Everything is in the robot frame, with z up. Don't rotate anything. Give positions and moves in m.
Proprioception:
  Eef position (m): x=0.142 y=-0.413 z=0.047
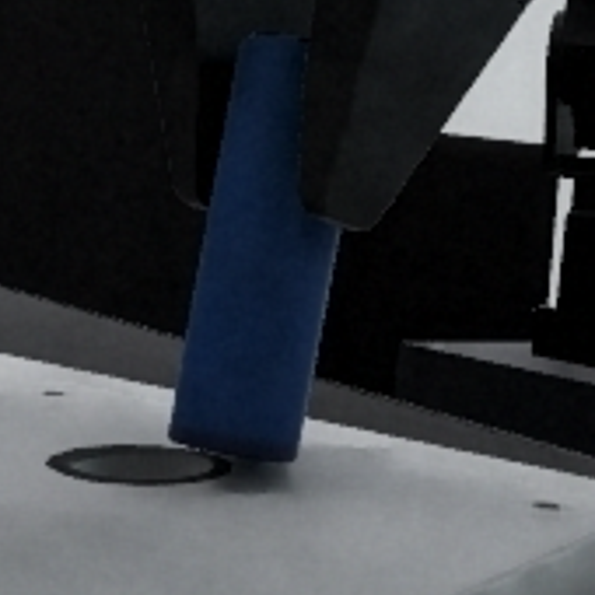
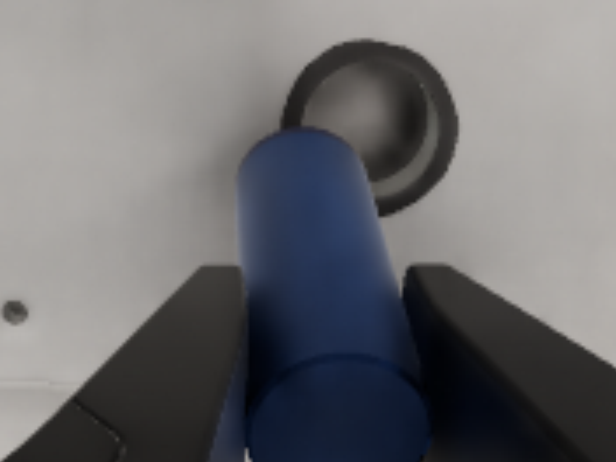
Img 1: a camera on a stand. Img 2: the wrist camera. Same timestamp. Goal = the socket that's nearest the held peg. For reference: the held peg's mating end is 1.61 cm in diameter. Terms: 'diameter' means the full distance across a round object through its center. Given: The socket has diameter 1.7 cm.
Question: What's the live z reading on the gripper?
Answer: 0.047 m
